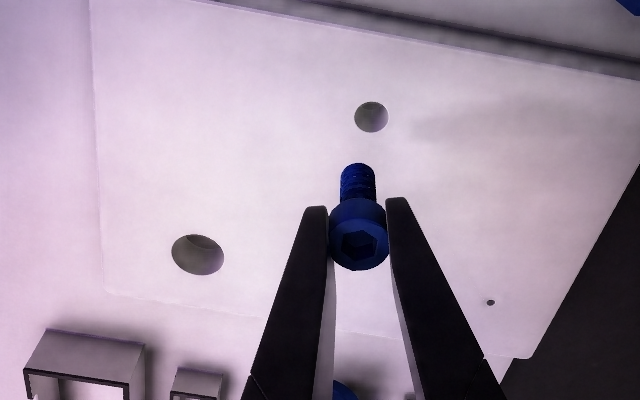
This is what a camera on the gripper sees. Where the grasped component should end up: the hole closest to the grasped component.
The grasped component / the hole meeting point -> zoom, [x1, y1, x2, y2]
[220, 60, 450, 290]
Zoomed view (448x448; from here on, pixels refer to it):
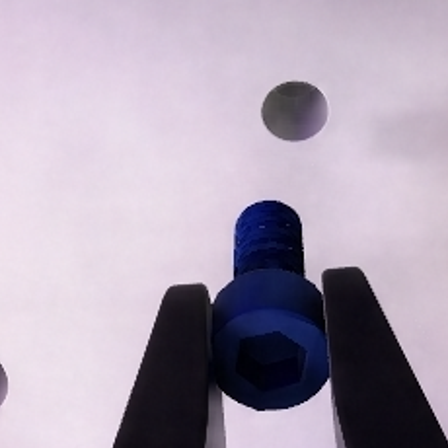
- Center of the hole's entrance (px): (295, 112)
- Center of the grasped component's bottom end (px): (268, 227)
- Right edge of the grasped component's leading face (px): (302, 226)
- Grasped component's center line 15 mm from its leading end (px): (269, 292)
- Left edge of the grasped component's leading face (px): (234, 228)
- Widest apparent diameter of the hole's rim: 65 px
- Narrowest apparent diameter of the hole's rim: 58 px
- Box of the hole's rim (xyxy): [262, 82, 327, 141]
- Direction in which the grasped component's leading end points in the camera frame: [0.05, -0.51, 0.86]
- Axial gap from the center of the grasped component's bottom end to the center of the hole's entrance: 26 mm
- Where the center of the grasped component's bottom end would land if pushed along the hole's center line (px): (268, 128)
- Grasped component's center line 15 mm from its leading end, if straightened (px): (268, 300)
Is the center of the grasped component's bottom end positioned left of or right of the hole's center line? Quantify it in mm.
4 mm left
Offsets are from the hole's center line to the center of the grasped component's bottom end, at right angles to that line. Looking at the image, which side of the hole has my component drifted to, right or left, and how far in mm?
Left, 4 mm
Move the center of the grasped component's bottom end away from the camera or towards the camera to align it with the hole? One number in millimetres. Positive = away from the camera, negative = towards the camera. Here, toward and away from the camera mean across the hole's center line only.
-2
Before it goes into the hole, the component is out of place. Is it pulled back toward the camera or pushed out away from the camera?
Pushed out
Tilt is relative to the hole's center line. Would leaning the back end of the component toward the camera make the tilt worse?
Yes
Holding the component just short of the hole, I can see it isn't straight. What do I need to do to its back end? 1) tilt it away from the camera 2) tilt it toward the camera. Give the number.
1
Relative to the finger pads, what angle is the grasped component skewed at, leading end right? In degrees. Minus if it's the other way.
0.4
